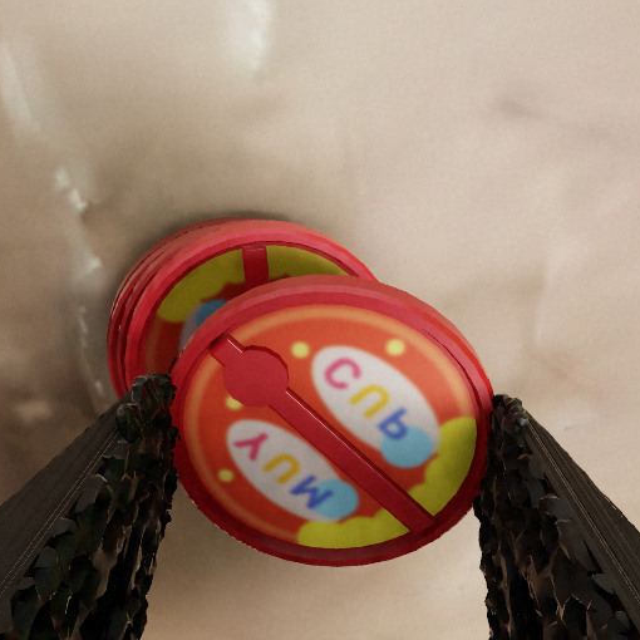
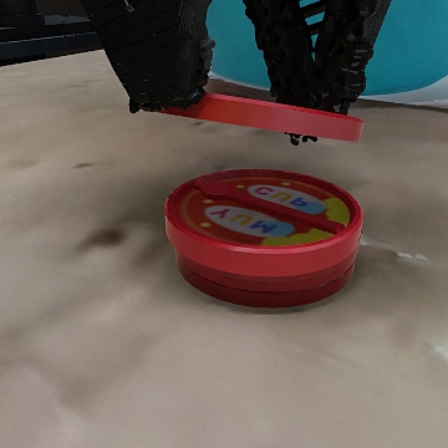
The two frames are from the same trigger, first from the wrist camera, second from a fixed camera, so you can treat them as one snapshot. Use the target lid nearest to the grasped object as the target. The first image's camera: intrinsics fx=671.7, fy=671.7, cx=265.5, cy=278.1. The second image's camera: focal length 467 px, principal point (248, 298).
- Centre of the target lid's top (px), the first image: (266, 363)
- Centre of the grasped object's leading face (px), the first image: (326, 424)
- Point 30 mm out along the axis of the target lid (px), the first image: (298, 458)
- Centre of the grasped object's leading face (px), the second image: (246, 124)
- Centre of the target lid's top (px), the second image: (264, 202)
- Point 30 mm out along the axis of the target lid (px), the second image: (271, 72)
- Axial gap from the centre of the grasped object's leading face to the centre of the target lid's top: 20.1 mm
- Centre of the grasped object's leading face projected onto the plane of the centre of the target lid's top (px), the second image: (244, 208)
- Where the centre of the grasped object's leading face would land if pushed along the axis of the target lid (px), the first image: (301, 367)
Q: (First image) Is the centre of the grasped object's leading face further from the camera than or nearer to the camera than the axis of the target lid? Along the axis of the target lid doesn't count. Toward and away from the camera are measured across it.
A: Further
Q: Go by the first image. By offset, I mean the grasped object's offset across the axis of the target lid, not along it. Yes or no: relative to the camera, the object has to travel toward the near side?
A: Yes
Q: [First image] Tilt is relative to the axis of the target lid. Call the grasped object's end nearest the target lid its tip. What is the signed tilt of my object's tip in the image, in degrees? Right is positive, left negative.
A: 15.3°
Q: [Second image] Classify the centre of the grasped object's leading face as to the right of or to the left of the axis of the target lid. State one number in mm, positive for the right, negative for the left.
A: -4.9
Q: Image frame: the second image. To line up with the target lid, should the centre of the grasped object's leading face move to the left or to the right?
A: Right
